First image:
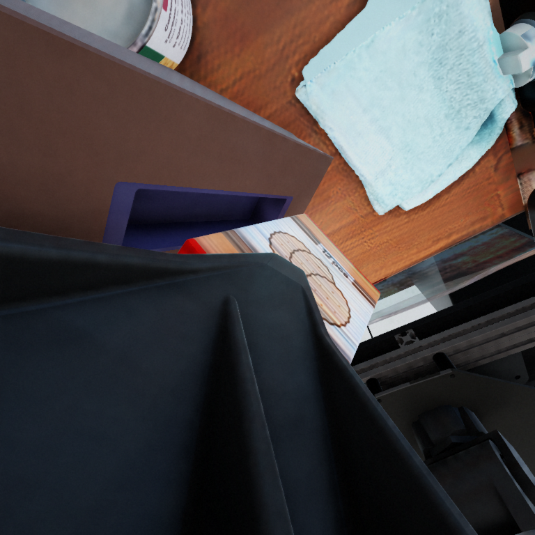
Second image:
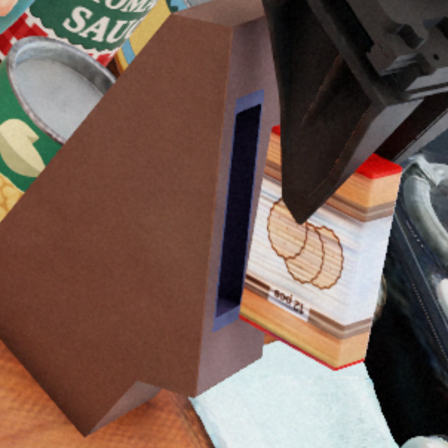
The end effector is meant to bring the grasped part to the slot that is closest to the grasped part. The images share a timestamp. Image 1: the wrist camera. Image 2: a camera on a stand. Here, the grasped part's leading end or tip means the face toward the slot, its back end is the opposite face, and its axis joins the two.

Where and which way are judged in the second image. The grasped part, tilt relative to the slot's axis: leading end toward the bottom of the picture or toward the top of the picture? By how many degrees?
10° up
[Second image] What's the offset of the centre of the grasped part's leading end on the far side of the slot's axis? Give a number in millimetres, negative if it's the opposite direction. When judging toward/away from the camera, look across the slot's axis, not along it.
0
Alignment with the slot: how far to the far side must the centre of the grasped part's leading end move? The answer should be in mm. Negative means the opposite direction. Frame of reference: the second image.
0
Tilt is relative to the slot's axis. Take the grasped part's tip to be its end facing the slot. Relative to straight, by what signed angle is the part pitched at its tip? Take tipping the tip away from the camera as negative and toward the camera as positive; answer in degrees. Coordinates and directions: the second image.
-12°
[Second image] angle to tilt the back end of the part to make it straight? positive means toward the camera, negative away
-12°
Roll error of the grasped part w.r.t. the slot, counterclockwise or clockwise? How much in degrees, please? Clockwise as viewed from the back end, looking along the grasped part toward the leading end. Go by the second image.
1° counterclockwise
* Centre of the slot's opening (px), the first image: (226, 218)
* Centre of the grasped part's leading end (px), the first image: (251, 237)
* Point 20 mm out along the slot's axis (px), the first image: (266, 249)
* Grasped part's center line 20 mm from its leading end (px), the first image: (289, 280)
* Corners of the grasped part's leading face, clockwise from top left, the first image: (185, 237), (305, 211), (282, 237), (156, 281)
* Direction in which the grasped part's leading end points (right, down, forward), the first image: [-0.65, -0.74, 0.15]
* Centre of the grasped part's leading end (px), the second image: (269, 219)
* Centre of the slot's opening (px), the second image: (238, 211)
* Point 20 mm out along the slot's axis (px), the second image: (287, 224)
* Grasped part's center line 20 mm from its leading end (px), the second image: (309, 240)
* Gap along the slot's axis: 13 mm
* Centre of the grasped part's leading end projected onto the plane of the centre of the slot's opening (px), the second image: (238, 211)
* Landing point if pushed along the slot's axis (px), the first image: (226, 218)
